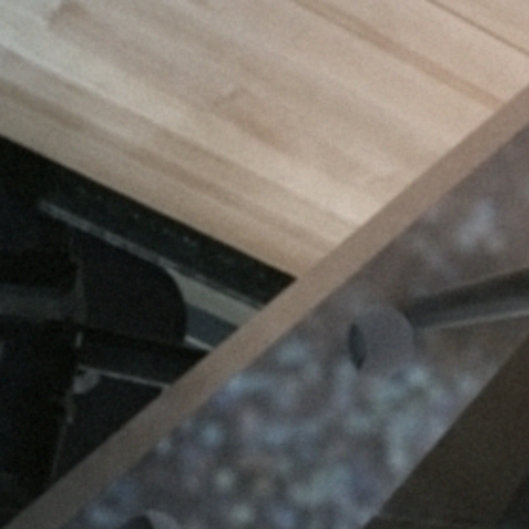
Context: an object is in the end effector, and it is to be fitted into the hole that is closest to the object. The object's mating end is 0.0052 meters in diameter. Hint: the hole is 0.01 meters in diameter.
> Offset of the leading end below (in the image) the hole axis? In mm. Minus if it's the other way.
-3
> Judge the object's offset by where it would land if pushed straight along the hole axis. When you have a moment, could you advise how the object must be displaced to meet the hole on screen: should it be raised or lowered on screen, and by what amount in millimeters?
Lowered, 3 mm
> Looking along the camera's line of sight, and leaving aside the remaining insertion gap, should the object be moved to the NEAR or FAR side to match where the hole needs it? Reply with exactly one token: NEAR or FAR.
NEAR
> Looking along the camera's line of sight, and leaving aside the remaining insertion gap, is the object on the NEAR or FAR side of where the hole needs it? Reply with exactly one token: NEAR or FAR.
FAR
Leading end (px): [421, 313]
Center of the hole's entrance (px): [380, 341]
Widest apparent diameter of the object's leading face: 31 px
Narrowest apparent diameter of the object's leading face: 29 px
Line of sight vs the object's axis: 21°
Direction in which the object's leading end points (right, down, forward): [-0.39, 0.21, 0.90]
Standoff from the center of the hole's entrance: 1 mm
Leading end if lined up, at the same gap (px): [382, 340]
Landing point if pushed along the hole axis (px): [418, 313]
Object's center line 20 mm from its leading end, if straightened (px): [476, 300]
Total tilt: 0°
